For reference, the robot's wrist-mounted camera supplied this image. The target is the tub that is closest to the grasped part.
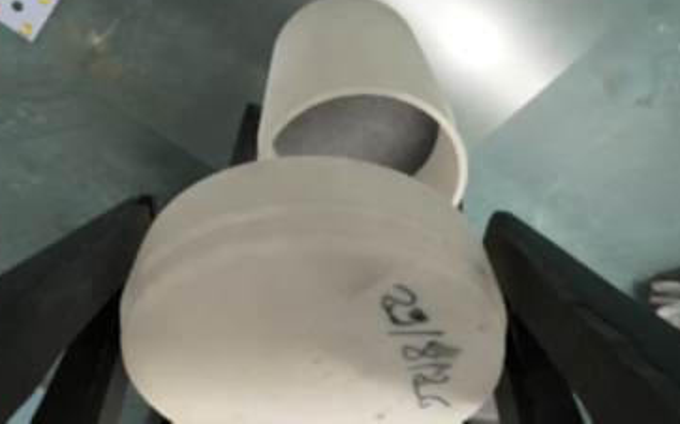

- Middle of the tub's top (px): (361, 179)
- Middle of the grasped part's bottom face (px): (311, 283)
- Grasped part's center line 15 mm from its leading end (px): (310, 368)
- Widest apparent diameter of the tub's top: 211 px
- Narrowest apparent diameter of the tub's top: 168 px
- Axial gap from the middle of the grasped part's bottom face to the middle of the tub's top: 36.3 mm
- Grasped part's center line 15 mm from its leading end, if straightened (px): (311, 363)
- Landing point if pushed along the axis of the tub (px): (311, 161)
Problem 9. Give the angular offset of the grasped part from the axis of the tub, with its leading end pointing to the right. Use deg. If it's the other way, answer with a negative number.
1
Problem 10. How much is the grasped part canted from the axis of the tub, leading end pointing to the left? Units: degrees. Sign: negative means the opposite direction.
-1
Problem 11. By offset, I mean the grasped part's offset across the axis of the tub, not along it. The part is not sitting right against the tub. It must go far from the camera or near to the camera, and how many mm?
Far from the camera, by 6.3 mm.
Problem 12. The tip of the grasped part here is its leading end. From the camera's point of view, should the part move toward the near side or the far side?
Toward the far side.
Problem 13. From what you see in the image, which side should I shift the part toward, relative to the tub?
The right
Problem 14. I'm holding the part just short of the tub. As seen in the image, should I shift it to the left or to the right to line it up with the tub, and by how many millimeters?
To the right, 12.0 mm
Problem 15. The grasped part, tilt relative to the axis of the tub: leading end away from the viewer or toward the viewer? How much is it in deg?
Toward, 5°
